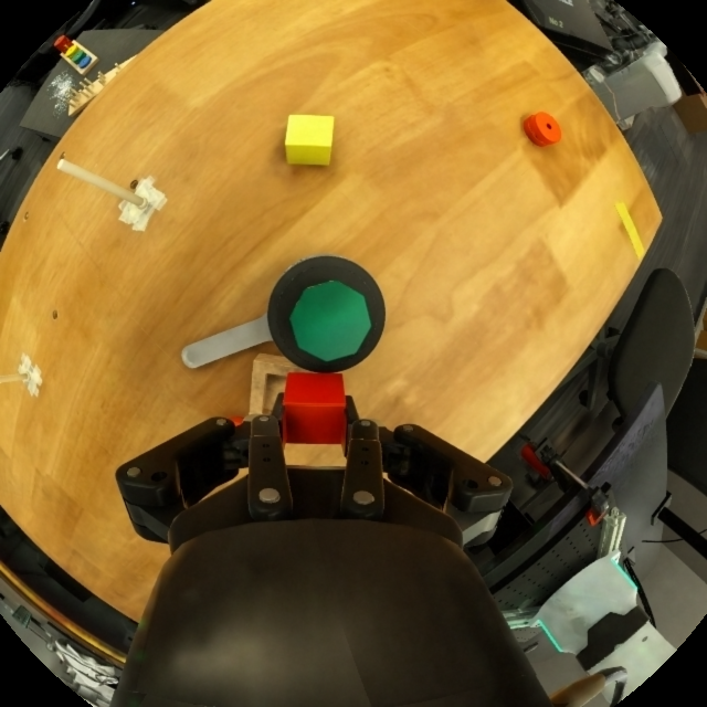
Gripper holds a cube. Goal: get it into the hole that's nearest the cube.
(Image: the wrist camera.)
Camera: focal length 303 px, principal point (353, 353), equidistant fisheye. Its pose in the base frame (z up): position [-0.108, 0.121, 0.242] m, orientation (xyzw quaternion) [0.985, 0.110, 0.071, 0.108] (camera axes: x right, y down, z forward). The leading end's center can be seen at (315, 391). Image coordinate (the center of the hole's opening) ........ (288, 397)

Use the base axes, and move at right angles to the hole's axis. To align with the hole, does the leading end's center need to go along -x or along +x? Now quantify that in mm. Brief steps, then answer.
Move right ≈ -17.6 mm, along [1.00, 0.05, 0.00]
Move to the far side ≈ 23.1 mm, along [0.05, -1.00, 0.00]
x: -17.6 × 1.0 + 23.1 × 0.05 = -16.4 mm
Final answer: -x, 16.4 mm
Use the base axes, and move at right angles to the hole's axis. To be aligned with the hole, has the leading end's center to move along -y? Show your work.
Move right ≈ -17.6 mm, along [1.00, 0.05, 0.00]
Move to the far side ≈ 23.1 mm, along [0.05, -1.00, 0.00]
y: -17.6 × 0.05 + 23.1 × -1.0 = -24.0 mm
Final answer: Yes
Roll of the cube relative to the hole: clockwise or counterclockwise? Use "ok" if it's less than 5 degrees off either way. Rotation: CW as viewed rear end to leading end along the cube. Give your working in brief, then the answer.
Across its leading end, its midline runs from (288, 391) to (341, 392)
Matched to the hole, that would run from (288, 388) to (341, 395)
So it's rolled about 8° counterclockwise
Final answer: Counterclockwise
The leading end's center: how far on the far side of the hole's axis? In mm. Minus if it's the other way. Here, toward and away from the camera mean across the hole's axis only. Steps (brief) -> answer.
Leading end at (315, 391), hole at (288, 397)
Gap along the axis ≈ 40.7 mm
Pushed straight in, it lands at (315, 372)
Its miss has a component of 28.7 px to the near side
Scale that way ≈ 1.24 px/mm
Offset = 28.7 / 1.24 = 23.1 mm
Final answer: -23.1
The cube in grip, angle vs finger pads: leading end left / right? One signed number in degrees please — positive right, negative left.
0
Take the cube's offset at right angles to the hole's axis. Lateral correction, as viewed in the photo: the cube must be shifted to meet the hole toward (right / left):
Left
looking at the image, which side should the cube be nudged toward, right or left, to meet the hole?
left
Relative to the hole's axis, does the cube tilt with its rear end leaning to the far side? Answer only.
Yes
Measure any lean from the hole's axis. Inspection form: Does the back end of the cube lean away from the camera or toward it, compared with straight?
The back end leans 13° away from the camera.
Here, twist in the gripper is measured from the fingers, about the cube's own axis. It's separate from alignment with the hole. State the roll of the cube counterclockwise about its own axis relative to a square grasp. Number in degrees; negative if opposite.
2
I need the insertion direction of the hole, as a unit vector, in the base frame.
[0.00, 0.00, -1.00]
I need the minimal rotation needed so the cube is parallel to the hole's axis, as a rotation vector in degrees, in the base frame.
[-12, -2, 0]
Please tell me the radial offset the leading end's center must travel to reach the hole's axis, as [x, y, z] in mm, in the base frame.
[-16.5, -23.9, 0.0]
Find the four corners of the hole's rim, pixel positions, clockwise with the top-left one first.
(265, 372), (316, 380), (310, 421), (261, 413)
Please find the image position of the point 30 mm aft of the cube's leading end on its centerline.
(314, 422)
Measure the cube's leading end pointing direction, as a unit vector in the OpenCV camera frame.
[-0.10, -0.44, 0.89]
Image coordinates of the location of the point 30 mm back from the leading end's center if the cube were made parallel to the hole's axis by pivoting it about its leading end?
(314, 411)
